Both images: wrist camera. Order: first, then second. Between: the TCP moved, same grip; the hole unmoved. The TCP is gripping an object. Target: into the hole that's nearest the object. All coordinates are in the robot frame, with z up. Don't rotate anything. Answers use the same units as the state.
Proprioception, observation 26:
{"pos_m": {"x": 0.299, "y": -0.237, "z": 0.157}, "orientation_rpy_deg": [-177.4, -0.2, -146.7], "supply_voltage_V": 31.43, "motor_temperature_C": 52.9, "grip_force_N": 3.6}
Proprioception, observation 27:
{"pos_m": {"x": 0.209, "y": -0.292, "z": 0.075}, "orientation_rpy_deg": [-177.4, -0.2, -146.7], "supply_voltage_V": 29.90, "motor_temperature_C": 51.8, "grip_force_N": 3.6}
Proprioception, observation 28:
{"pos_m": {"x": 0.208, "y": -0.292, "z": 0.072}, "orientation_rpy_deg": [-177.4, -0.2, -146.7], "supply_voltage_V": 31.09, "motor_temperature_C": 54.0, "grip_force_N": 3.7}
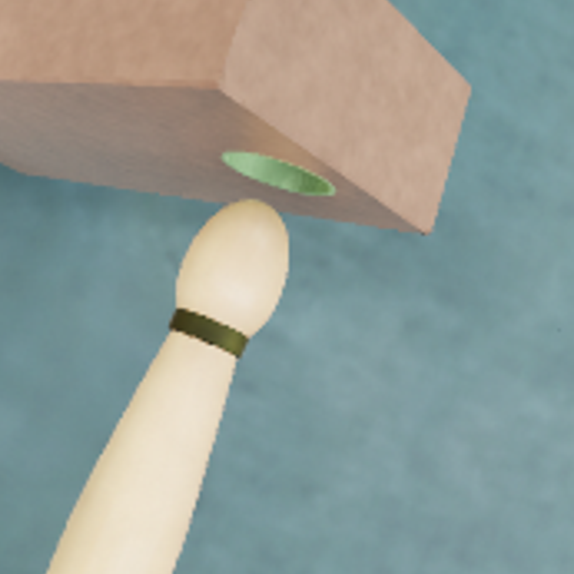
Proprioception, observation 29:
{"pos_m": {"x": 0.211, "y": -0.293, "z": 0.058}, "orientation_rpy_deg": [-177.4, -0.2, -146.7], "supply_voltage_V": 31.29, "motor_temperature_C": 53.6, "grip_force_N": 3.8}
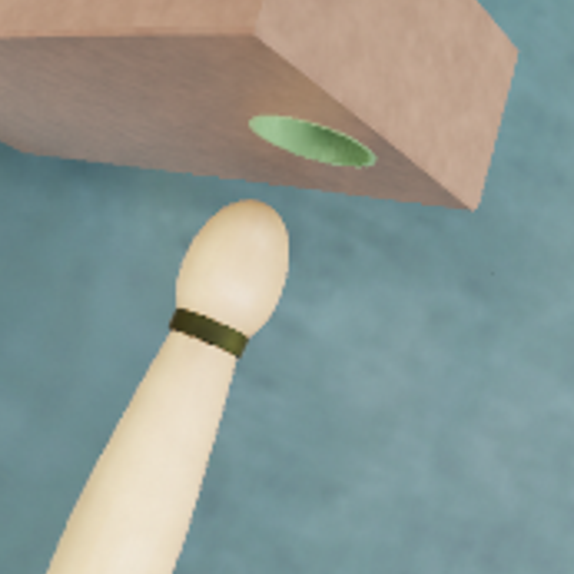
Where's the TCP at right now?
{"x": 0.211, "y": -0.293, "z": 0.058}

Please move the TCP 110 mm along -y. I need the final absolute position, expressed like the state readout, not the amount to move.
{"x": 0.211, "y": -0.403, "z": 0.058}

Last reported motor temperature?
53.6 C
